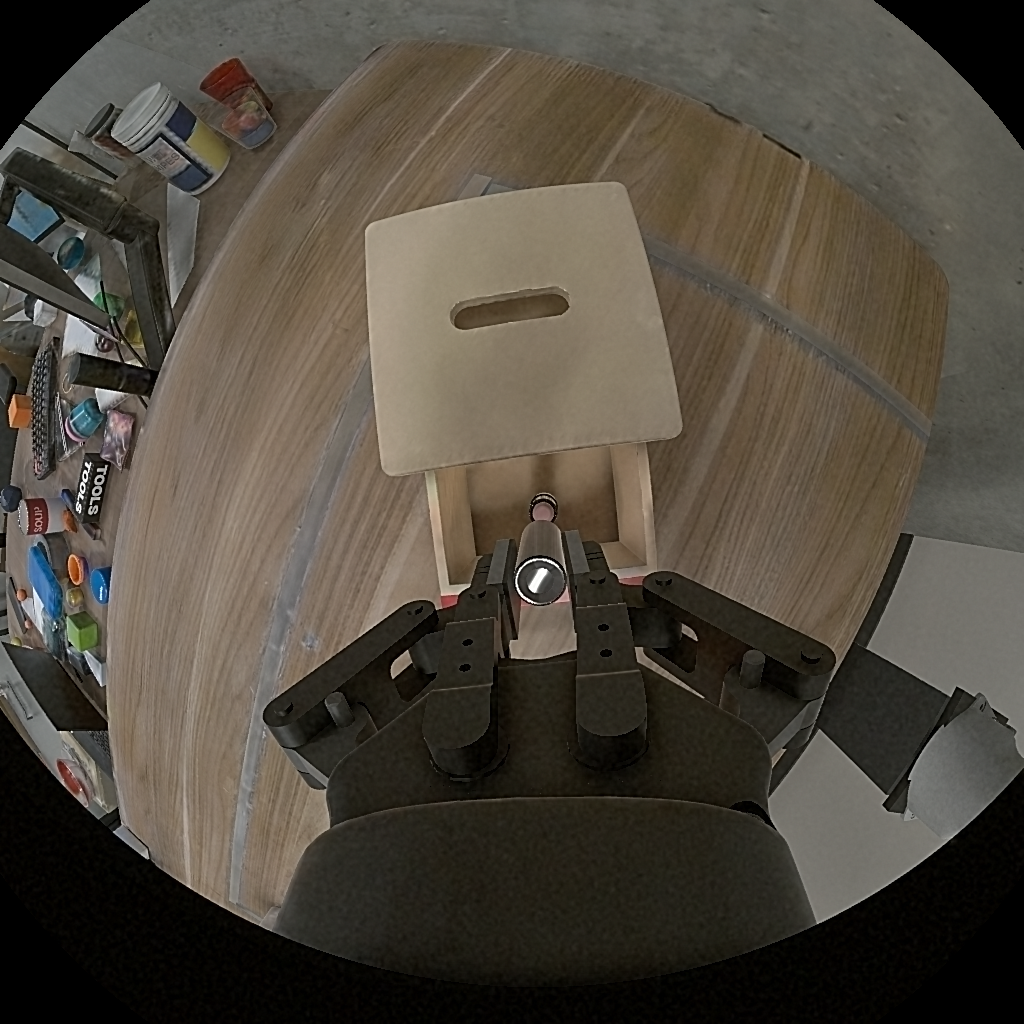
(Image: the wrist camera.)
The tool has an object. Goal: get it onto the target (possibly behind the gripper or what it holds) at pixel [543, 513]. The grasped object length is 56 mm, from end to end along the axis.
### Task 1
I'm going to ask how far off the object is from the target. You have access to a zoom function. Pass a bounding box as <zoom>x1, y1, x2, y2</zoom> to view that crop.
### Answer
<zoom>470, 480, 570, 580</zoom>
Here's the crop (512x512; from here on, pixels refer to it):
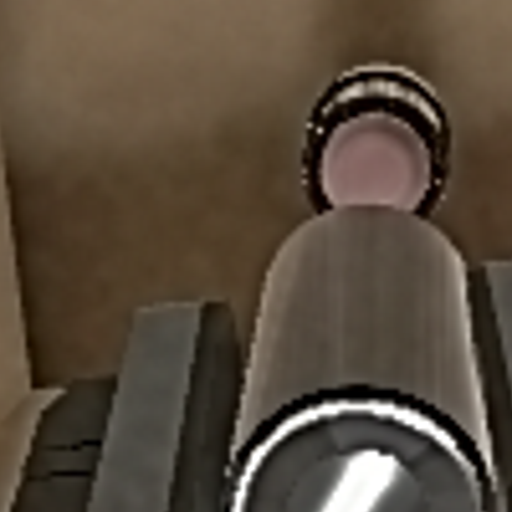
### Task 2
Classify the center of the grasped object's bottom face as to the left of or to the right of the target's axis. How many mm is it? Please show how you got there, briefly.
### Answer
Leading end at (367, 304), target at (374, 172)
Gap along the axis ≈ 34.8 mm
Pushed straight on, it lands at (373, 262)
Its miss has a component of 0.1 px to the left
Scale that way ≈ 9.53 px/mm
Offset = 0.1 / 9.53 = 0.0 mm
Answer: 0.0 mm
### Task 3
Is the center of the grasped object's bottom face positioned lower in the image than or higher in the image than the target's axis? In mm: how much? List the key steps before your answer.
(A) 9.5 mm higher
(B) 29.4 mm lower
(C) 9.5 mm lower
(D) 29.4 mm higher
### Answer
Leading end at (367, 304), target at (374, 172)
Gap along the axis ≈ 34.8 mm
Pushed straight on, it lands at (373, 262)
Its miss has a component of 90.3 px toward the bottom of the picture
Scale that way ≈ 9.5 px/mm
Offset = 90.3 / 9.5 = 9.5 mm
Answer: C
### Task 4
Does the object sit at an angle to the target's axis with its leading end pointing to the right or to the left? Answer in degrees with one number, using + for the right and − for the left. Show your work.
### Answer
Leading end at (367, 304)
50 mm back along its center line: (361, 490)
If it were straight, that would be at (352, 399)
The difference has a component of 9.2 px to the right
At about 14.85 px/mm, that's 9.2 / 14.85 = 0.6 mm
Its back end leans asin(0.6 / 50) = 1° that way, so its leading end points to the left
Answer: -1
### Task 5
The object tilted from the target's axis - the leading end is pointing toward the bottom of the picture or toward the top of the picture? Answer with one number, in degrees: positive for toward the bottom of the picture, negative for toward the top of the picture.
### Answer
-7
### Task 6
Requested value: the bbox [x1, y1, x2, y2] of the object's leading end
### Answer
[263, 203, 471, 404]
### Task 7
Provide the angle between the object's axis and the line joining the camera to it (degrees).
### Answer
15
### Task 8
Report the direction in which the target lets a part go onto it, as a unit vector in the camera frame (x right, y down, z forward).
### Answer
[0.09, -0.06, 0.99]
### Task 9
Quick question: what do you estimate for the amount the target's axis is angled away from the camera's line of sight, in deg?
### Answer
4
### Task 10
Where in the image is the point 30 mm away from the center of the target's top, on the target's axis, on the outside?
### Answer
(369, 194)
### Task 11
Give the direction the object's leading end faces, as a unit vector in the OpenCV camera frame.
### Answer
[0.07, -0.19, 0.98]
